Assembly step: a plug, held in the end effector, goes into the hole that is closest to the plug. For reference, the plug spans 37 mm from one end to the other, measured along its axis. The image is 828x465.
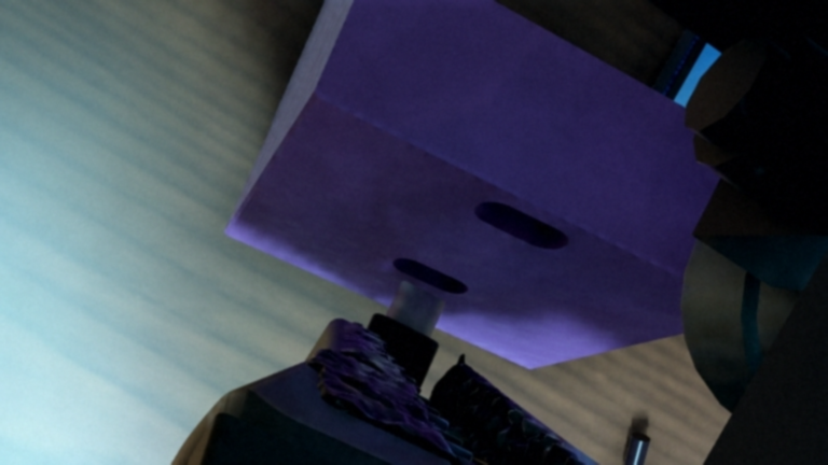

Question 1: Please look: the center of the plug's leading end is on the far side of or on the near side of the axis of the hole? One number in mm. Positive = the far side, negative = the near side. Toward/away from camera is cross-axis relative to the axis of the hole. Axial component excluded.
+2
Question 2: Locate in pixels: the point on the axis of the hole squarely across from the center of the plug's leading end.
(426, 287)
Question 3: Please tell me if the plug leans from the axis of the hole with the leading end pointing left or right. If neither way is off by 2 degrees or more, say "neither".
Right
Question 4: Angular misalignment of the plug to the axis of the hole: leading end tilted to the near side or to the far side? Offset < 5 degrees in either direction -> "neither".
Near side
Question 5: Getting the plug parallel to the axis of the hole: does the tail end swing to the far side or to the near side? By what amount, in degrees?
7.8 degrees to the near side
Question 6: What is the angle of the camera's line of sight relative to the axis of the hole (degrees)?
70.4
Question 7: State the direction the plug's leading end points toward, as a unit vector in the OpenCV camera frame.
[0.41, -0.88, 0.24]
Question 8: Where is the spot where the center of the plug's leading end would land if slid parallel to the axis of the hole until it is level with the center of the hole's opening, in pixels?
(427, 280)
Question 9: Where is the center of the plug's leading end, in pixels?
(424, 291)
